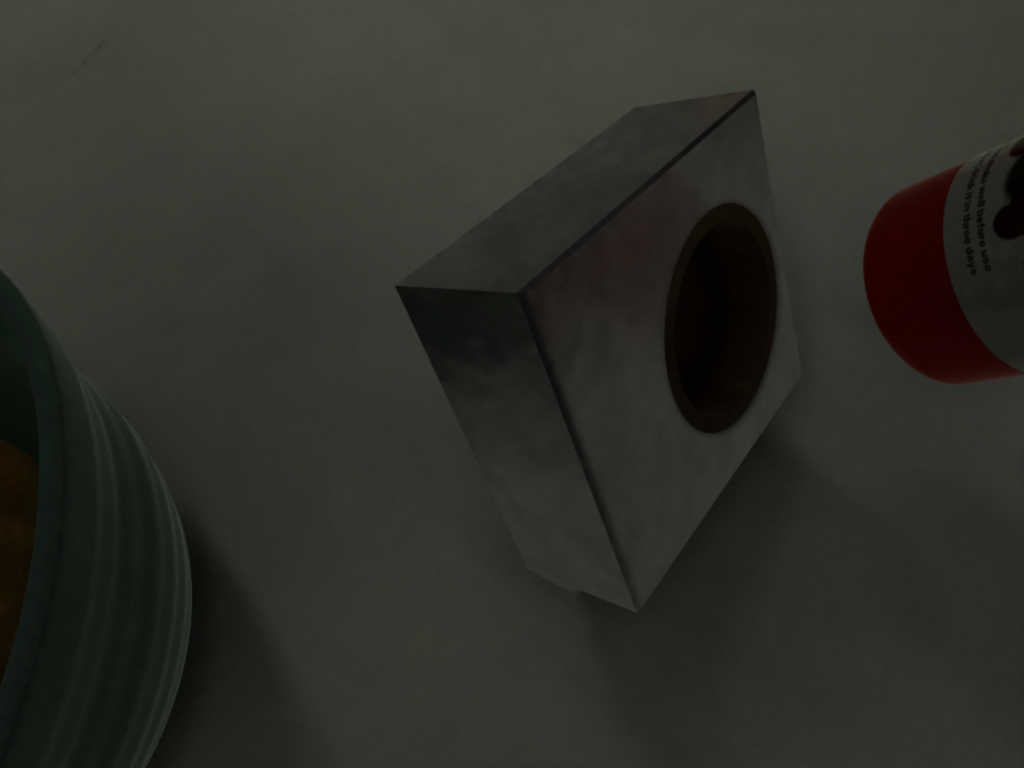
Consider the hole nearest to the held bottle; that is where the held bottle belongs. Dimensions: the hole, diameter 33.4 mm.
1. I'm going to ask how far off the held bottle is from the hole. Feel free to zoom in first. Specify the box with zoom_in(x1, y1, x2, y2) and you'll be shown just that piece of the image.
zoom_in(464, 30, 1024, 590)
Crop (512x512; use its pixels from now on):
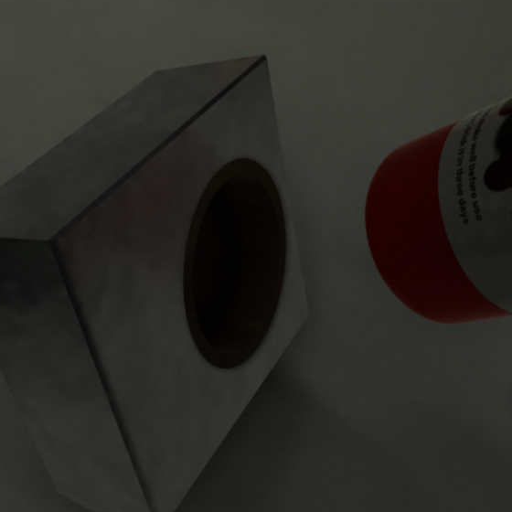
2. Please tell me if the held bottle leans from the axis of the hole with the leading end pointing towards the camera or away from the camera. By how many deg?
22° away
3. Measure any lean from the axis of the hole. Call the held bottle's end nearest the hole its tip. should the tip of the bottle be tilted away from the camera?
no
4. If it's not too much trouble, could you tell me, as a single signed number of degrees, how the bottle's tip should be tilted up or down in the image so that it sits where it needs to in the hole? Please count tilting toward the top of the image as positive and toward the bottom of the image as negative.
+17°
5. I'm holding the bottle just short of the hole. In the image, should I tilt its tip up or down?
Up
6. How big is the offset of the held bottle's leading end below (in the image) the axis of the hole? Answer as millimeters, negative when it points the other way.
-7
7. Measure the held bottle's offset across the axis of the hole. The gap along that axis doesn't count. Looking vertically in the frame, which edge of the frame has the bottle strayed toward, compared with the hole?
The top edge
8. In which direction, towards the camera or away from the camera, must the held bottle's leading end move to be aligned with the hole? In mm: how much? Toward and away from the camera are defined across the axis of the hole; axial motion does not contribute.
13 mm towards
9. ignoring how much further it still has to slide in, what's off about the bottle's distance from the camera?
it's too far
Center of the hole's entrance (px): (239, 265)
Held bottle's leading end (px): (420, 237)
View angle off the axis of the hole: 63°
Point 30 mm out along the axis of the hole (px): (415, 278)
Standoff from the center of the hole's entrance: 27 mm
